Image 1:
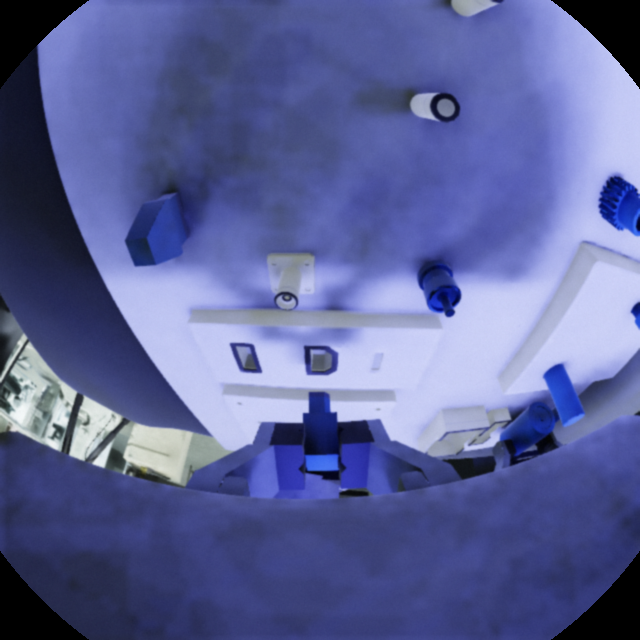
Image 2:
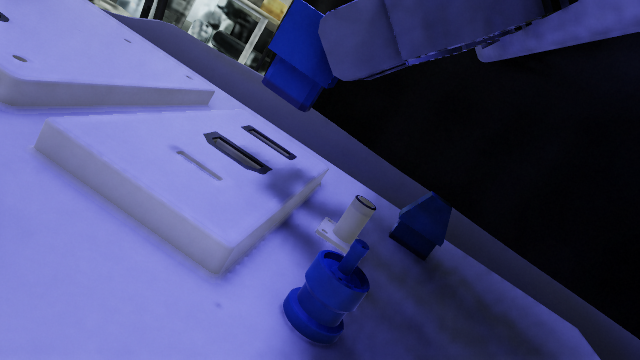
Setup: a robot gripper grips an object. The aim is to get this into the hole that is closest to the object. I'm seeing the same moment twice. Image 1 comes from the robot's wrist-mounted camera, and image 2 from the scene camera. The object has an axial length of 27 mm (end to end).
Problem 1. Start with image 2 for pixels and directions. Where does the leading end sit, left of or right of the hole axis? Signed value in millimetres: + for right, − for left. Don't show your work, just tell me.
+4.3
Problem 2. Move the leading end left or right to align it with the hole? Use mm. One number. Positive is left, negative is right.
+4.3
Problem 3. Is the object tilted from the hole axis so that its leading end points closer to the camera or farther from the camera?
farther
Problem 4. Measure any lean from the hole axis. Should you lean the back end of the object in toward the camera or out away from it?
away
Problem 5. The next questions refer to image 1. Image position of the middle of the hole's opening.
(321, 361)
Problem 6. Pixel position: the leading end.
(319, 402)
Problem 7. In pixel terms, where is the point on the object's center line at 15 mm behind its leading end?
(321, 435)
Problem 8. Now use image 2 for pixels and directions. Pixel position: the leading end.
(284, 97)
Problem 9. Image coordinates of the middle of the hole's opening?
(236, 152)
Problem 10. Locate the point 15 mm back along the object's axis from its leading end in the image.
(309, 55)
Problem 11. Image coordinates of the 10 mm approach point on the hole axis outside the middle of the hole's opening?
(251, 127)
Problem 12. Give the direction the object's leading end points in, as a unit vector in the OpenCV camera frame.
[-0.54, 0.78, 0.32]
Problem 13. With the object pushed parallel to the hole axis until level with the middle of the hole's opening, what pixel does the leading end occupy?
(247, 160)
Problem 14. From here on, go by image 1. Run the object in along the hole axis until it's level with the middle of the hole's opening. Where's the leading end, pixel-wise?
(321, 356)
